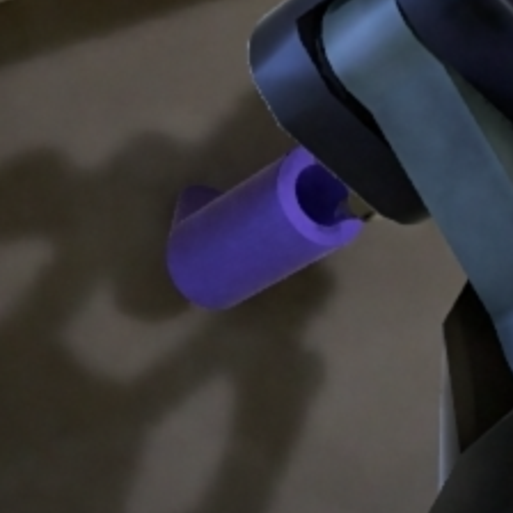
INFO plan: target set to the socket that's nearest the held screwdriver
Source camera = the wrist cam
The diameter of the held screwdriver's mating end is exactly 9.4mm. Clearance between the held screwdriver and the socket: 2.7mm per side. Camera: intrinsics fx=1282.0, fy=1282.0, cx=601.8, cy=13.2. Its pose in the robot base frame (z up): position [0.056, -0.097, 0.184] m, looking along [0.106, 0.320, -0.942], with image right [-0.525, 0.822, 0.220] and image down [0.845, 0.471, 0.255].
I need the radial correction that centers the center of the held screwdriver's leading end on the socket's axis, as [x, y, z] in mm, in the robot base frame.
[-4.8, -1.5, -6.4]
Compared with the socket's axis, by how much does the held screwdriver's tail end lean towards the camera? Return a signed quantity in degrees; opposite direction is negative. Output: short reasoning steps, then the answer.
Leading end at [335, 217]
10 mm back along its center line: [362, 203]
If it were straight, that would be at [364, 201]
The difference has a component of 2.8 px towards the camera
At about 3.44 px/mm, that's 2.8 / 3.44 = 0.8 mm
Its tail end leans asin(0.8 / 10) = 5° that way, so its leading end points away from the camera
=> 5
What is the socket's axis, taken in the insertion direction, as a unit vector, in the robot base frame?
[0.80, -0.22, -0.55]
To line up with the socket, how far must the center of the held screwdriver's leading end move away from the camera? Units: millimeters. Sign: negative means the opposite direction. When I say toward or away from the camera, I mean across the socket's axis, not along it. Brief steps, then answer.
Leading end at [335, 217], socket at [322, 195]
Gap along the axis ≈ 6.5 mm
Pushed straight in, it lands at [318, 227]
Its miss has a component of 20.0 px towards the camera
Scale that way ≈ 3.42 px/mm
Offset = 20.0 / 3.42 = 5.8 mm
=> 5.8
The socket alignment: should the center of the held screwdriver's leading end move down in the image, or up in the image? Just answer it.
Up
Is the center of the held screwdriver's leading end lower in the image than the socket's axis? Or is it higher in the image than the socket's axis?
Lower
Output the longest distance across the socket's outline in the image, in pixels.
66 px
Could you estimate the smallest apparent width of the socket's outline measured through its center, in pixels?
49 px
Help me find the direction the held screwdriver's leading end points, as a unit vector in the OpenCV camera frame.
[-0.70, 0.38, 0.61]
